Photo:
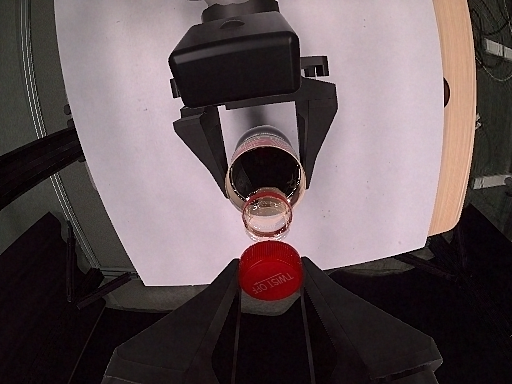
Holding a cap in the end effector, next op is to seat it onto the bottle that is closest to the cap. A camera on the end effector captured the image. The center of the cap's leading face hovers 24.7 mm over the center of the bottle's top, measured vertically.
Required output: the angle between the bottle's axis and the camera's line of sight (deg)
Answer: 34°
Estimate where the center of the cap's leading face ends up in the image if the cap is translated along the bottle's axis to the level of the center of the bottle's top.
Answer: [268, 234]
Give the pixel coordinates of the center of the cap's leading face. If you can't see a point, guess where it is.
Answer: [270, 263]
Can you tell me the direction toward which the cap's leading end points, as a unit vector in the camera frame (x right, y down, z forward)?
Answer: [0.02, -0.43, 0.90]
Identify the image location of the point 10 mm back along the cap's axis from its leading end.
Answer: [270, 278]
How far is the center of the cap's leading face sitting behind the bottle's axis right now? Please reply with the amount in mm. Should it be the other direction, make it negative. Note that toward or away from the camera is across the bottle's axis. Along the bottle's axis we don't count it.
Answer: 4.4
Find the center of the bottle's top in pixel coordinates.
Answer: [267, 228]
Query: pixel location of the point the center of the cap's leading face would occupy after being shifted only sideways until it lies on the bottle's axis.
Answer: [269, 257]
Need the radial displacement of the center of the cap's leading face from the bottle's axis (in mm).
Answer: 4.4 mm
